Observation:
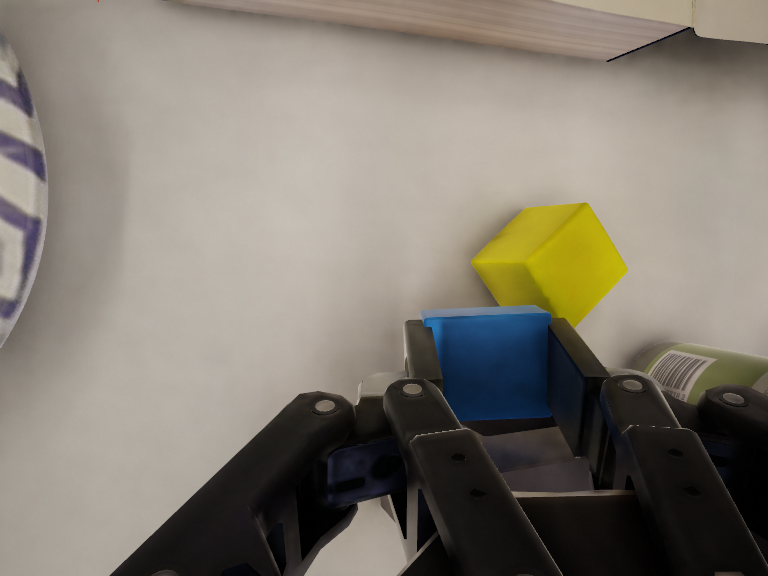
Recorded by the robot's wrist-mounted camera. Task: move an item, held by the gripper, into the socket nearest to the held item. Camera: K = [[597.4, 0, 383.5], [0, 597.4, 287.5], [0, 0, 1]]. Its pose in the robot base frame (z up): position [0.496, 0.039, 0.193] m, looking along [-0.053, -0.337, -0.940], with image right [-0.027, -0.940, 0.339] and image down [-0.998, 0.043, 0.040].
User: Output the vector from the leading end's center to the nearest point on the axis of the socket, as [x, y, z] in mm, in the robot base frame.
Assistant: [0.0, -22.2, -15.5]

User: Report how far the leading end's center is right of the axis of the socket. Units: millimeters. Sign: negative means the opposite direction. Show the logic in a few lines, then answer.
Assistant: Leading end at (484, 411), socket at (521, 421)
Gap along the axis ≈ 9.4 mm
Pushed straight in, it lands at (485, 443)
Its miss has a component of 36.7 px left
Scale that way ≈ 3.31 px/mm
Offset = 36.7 / 3.31 = 11.1 mm
Final answer: -11.1

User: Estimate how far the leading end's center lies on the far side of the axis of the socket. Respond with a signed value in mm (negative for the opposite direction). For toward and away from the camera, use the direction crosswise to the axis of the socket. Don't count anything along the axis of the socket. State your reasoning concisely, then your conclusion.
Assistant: Leading end at (484, 411), socket at (521, 421)
Gap along the axis ≈ 9.4 mm
Pushed straight in, it lands at (485, 443)
Its miss has a component of 23.5 px closer to the camera
Scale that way ≈ 0.95 px/mm
Offset = 23.5 / 0.95 = 24.7 mm
Final answer: -24.7

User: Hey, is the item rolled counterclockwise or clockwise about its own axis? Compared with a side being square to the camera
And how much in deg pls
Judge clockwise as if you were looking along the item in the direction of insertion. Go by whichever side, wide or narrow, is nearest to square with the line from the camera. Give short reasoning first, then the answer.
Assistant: Across its leading end, its midline runs from (424, 414) to (544, 409)
Square to the camera, that would run from (424, 411) to (546, 412)
So it's rolled about 10° counterclockwise
Final answer: Counterclockwise, 10°

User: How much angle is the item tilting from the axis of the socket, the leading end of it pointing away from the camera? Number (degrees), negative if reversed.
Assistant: 4

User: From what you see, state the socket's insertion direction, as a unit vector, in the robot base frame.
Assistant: [-1.00, 0.00, 0.00]

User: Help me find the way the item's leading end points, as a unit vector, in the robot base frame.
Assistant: [-1.00, -0.04, -0.05]

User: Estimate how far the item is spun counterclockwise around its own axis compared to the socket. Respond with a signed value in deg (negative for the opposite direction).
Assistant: -19

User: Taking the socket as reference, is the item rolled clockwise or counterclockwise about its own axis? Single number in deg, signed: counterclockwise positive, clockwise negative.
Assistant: -19

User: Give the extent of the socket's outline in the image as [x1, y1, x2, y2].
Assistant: [455, 407, 589, 436]

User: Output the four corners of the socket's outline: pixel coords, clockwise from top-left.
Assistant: (455, 420), (553, 407), (589, 421), (484, 436)

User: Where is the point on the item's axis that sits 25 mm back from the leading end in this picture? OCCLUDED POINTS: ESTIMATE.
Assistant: (482, 326)

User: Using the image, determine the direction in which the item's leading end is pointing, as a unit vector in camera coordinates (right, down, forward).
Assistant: [0.04, 0.99, 0.12]

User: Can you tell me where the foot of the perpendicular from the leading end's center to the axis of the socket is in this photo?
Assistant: (521, 392)
